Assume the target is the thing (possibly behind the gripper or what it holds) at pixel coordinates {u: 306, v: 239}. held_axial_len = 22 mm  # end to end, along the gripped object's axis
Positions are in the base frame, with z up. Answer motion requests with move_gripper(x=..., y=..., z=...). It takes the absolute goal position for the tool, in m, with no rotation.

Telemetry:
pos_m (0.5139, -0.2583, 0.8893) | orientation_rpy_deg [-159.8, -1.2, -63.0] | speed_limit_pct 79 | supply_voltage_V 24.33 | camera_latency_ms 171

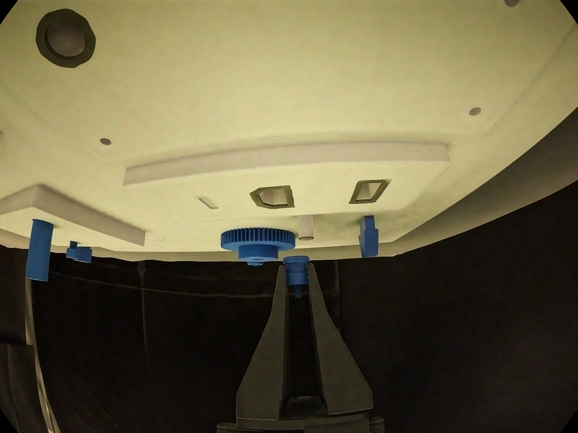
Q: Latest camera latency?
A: 171 ms
